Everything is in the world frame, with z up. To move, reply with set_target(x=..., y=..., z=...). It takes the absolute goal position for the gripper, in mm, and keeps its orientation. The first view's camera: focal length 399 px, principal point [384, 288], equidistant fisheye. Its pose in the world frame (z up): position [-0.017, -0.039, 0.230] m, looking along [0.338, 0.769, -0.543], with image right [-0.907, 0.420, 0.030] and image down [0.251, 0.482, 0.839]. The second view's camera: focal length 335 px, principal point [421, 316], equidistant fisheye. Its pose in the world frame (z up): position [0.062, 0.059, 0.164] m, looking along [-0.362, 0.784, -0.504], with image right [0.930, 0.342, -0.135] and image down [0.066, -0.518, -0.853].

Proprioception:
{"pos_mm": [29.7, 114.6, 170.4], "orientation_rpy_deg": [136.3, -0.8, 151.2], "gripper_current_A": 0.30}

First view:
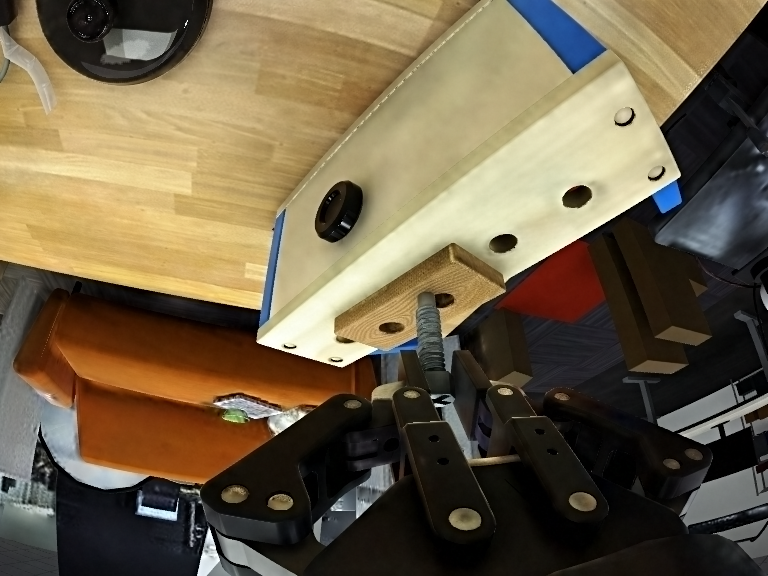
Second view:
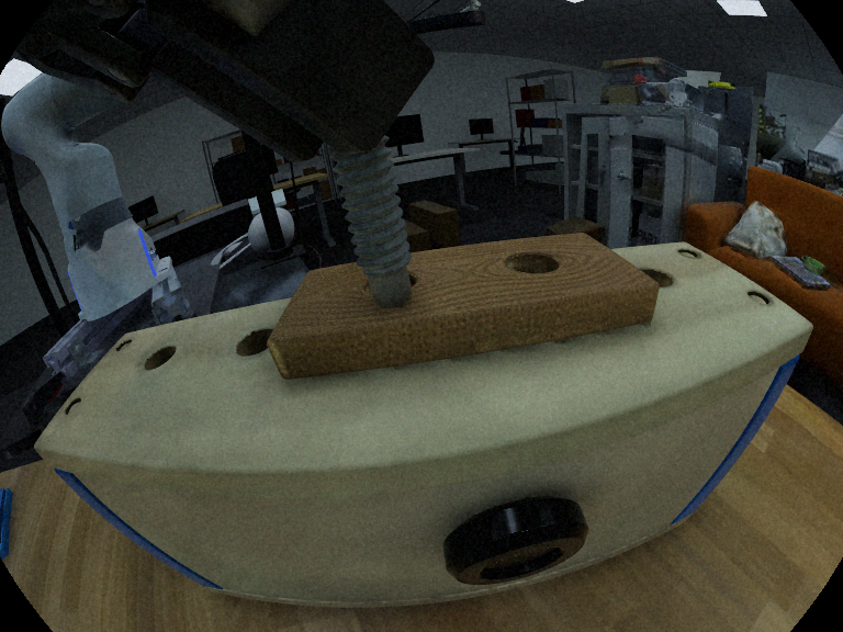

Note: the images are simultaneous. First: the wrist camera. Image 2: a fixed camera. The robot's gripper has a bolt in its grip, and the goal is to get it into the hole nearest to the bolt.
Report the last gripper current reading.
0.30 A
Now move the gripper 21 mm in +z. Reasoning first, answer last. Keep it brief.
Now at [29.7, 114.6, 170.4]
Move by [0.0, 0.0, 21.0]
x: 29.7 + 0.0 = 29.7
y: 114.6 + 0.0 = 114.6
z: 170.4 + 21.0 = 191.4
=> set_target(x=29.7, y=114.6, z=191.4)
